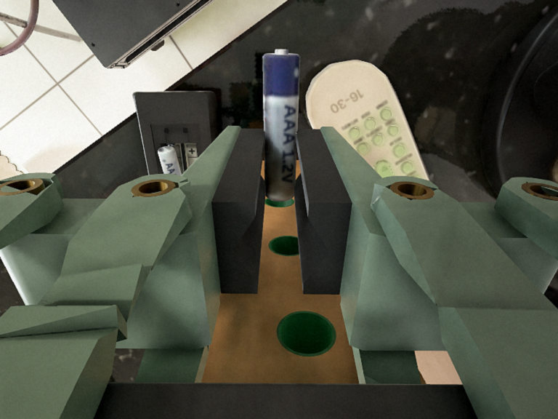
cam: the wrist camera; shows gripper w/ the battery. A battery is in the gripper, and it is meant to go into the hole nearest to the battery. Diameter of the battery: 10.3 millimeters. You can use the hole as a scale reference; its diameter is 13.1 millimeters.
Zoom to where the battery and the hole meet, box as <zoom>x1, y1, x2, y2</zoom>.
<zoom>180, 80, 390, 290</zoom>
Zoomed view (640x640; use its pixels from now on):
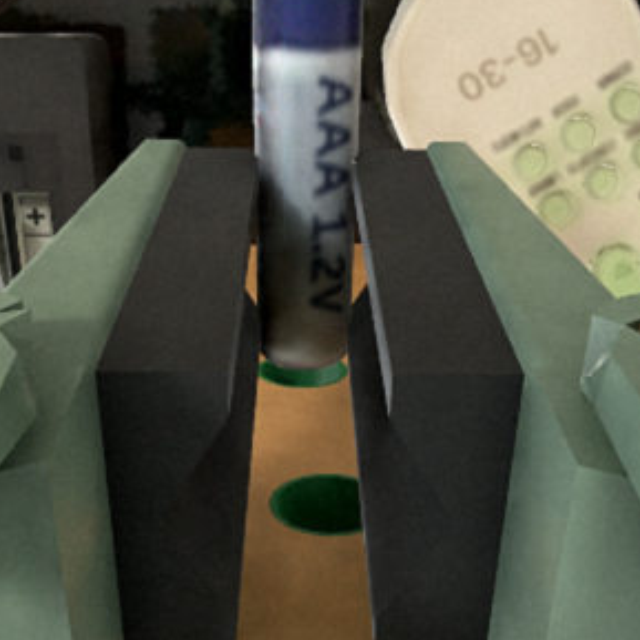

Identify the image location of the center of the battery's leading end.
(303, 353)

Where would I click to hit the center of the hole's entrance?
(329, 503)

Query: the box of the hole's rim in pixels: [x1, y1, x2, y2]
[275, 476, 384, 532]

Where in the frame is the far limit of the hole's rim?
(329, 476)

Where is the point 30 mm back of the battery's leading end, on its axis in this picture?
(307, 75)

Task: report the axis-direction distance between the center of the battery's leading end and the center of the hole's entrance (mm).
19 mm

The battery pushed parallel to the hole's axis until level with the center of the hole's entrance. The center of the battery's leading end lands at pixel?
(302, 500)

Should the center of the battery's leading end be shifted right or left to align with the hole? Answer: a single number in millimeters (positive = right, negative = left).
3

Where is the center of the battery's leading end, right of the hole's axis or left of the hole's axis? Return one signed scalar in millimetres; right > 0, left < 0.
-3

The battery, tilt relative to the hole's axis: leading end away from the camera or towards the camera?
Away

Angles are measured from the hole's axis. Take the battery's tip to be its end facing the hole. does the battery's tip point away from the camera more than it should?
yes
